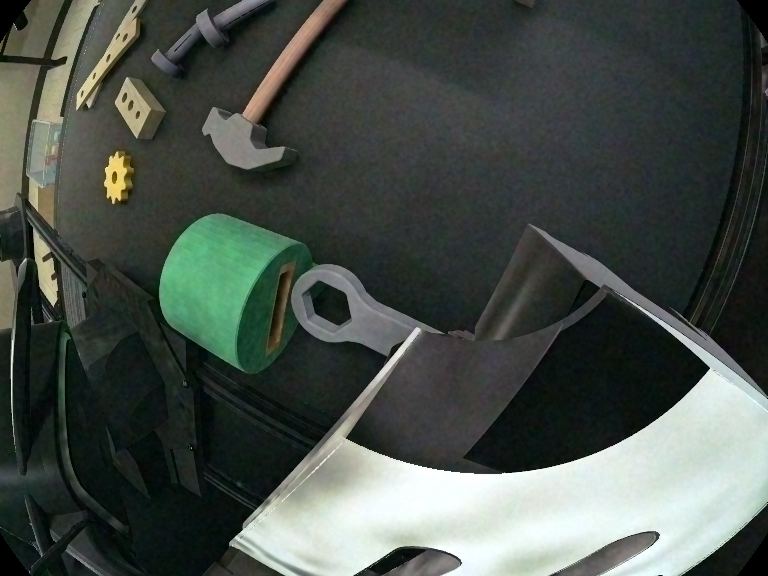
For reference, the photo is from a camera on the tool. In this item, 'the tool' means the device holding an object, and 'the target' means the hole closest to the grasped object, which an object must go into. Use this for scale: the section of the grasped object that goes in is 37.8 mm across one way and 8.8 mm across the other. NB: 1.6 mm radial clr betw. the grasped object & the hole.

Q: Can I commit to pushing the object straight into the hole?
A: Not yet. Swing the object's rear end 3° toward the top of the picture, pivoting on its leading end. Turn it 7° clockwise, as seen from its rear end. Move the object 12.9 mm toward the bottom of the picture and 4.0 mm to the near side. Then slide it straight in.

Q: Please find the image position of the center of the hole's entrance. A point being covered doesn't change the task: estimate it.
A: (279, 310)

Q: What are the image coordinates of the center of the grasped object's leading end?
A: (295, 288)

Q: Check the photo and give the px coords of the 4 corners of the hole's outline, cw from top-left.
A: (280, 274), (293, 268), (279, 340), (267, 350)

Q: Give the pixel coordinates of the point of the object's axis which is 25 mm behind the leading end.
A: (340, 310)

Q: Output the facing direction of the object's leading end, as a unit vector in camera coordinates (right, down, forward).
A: [-0.91, -0.41, 0.10]

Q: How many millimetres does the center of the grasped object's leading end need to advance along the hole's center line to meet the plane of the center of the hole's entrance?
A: 1.7 mm

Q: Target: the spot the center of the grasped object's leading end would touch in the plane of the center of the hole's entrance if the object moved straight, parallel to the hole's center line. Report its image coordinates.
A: (292, 287)

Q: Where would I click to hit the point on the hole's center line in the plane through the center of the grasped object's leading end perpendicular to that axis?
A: (282, 311)
